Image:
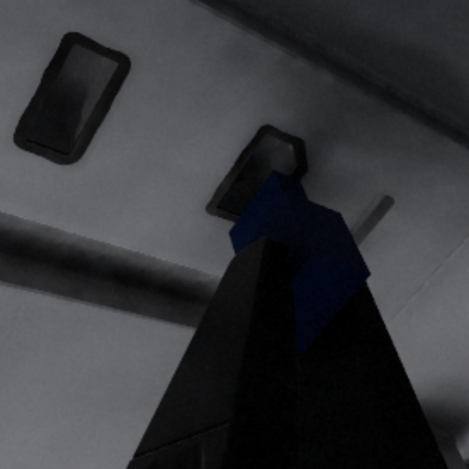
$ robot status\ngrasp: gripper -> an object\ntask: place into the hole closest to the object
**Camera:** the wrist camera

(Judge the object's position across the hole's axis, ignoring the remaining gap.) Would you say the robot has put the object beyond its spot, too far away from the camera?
Yes
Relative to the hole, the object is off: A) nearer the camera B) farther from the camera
B
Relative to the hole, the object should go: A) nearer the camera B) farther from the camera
A
